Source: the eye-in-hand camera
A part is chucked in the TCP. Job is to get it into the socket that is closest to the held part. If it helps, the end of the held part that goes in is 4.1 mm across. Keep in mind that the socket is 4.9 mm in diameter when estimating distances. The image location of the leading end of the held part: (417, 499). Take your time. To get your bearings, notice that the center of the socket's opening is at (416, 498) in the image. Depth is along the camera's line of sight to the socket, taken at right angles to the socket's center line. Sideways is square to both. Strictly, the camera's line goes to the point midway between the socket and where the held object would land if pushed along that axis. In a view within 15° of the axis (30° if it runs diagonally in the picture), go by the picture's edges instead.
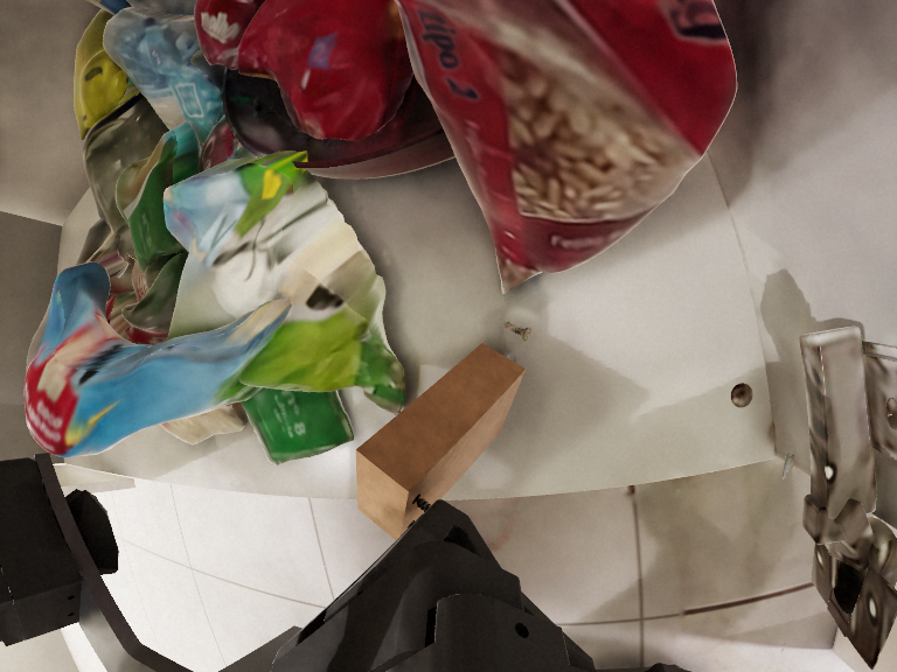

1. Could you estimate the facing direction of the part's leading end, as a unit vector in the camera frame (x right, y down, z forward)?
[-0.78, -0.50, 0.38]
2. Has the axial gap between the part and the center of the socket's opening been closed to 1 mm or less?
yes
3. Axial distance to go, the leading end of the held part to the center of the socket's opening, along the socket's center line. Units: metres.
0.0001 m
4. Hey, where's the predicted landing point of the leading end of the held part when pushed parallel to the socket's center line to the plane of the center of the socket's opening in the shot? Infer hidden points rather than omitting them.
(417, 499)
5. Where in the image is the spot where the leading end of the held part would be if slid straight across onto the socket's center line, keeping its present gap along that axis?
(416, 499)
